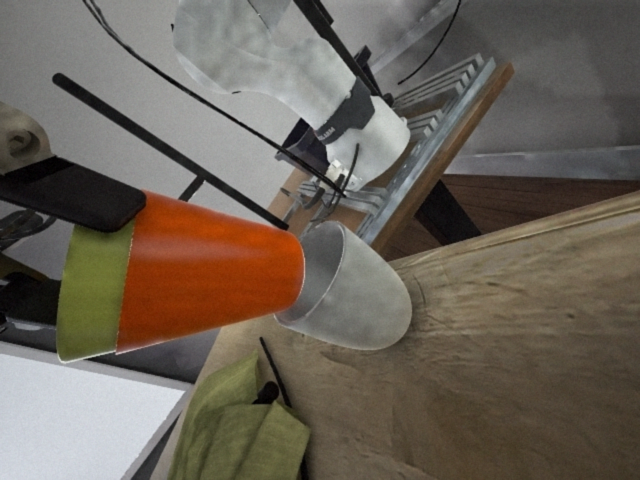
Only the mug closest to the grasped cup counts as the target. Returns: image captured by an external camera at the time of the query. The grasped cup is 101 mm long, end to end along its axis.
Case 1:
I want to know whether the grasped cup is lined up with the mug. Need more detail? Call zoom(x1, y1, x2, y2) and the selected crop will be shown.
zoom(0, 70, 390, 460)
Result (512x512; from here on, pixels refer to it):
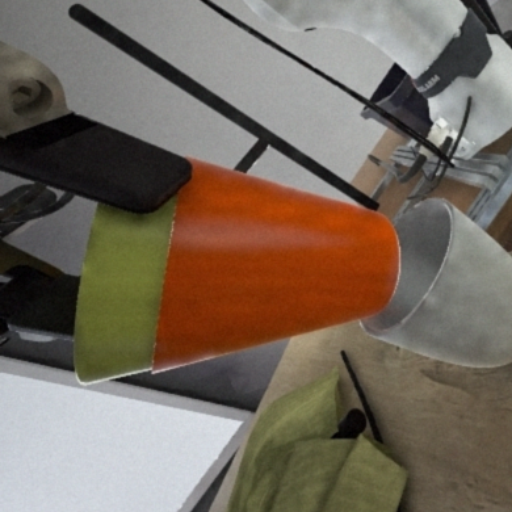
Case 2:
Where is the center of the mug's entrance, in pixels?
(400, 259)
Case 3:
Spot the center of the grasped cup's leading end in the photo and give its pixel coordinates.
(371, 262)
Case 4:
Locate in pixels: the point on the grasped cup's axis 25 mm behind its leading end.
(329, 261)
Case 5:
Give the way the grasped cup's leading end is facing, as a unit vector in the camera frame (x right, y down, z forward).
[0.75, 0.11, 0.66]
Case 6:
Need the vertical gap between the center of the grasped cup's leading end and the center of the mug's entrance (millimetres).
17
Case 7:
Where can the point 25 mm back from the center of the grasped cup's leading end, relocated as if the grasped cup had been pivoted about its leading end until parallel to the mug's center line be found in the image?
(333, 241)
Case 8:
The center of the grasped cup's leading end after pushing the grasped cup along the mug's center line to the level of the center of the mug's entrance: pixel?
(393, 274)
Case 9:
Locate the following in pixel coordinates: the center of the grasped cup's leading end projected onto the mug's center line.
(378, 246)
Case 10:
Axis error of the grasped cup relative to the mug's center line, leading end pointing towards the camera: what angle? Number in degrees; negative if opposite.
-14
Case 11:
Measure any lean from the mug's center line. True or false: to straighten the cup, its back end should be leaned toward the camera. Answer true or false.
false
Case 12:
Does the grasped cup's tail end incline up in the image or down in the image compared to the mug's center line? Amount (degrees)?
23 degrees down
